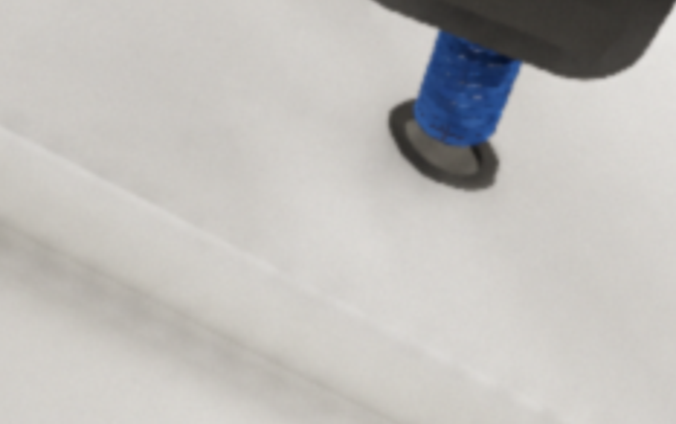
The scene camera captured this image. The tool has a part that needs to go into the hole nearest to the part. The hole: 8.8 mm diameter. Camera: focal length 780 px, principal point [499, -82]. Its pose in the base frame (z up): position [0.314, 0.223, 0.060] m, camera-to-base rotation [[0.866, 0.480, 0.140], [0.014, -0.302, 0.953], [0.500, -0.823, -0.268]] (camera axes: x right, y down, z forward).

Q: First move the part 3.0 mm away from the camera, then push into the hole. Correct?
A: No. Tilt the part's top 9° right and 16° away from the camera, pivoting on its lower end. Then make that move, and slide it straight in.

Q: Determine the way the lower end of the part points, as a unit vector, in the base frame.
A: [0.23, 0.23, -0.95]

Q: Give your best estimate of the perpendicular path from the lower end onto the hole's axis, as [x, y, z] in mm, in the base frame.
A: [1.2, 2.8, 0.0]

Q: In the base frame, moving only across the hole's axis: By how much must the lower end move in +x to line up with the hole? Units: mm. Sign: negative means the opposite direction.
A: 1.2

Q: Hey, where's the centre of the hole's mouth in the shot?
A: [444, 142]

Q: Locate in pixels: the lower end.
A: [455, 116]

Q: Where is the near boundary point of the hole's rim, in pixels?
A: [431, 163]

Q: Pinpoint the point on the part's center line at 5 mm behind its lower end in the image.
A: [468, 79]

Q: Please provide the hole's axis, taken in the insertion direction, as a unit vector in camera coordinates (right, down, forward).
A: [-0.50, 0.82, 0.27]

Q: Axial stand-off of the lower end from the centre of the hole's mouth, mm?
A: 4.8 mm

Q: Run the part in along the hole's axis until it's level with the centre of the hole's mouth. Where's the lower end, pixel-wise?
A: [431, 153]
